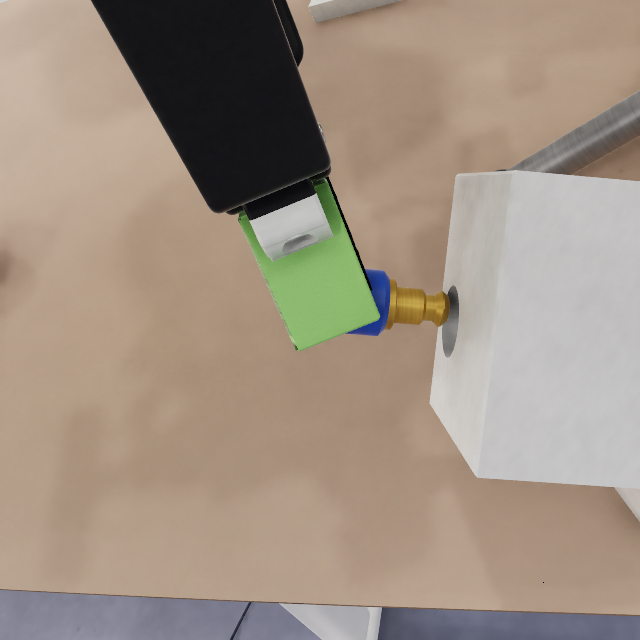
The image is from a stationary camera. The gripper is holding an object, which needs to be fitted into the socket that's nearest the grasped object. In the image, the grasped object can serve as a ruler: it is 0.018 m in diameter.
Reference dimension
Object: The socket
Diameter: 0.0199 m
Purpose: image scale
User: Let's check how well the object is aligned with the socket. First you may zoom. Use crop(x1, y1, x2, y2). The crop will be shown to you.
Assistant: crop(320, 200, 500, 380)
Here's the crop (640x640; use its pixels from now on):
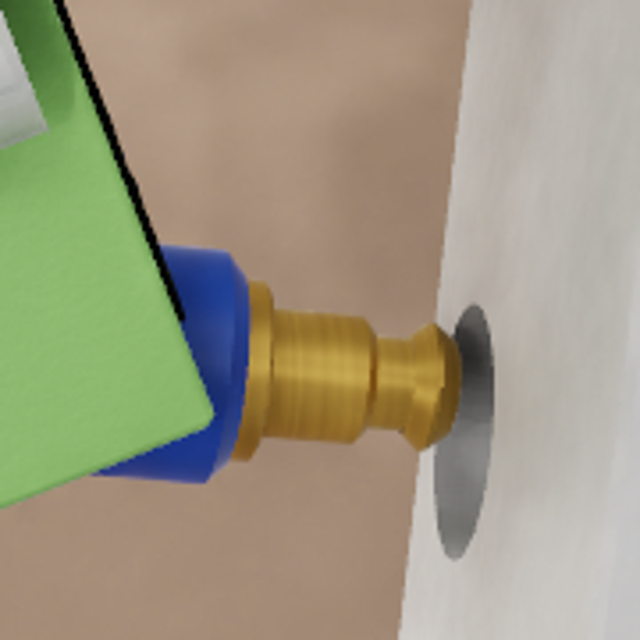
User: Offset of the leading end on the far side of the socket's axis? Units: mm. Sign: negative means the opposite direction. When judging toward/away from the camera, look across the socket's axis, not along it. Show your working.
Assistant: Leading end at (450, 389), socket at (462, 432)
Gap along the axis ≈ 1.5 mm
Pushed straight in, it lands at (469, 390)
Its miss has a component of 3.1 px closer to the camera
Scale that way ≈ 2.88 px/mm
Offset = 3.1 / 2.88 = 1.1 mm
Answer: -1.1
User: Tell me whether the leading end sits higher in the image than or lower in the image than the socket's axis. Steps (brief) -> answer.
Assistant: Leading end at (450, 389), socket at (462, 432)
Gap along the axis ≈ 1.5 mm
Pushed straight in, it lands at (469, 390)
Its miss has a component of 42.0 px up in the image
Scale that way ≈ 12.99 px/mm
Offset = 42.0 / 12.99 = 3.2 mm
Answer: Higher
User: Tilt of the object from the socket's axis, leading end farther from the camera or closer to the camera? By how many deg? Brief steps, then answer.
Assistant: If it were straight, the object would be seen about 78° from end-on
It's seen about 76° from end-on
Its back end leans 78 - 76 = 2° closer to the camera, so its leading end points farther from the camera
Answer: Farther, 2 degrees
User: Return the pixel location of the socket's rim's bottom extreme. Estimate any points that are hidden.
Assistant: (452, 561)
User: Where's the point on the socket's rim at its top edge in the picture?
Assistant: (473, 303)
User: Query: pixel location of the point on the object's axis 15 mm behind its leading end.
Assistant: (257, 371)
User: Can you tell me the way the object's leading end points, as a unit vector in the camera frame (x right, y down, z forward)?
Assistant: [0.99, 0.09, 0.08]
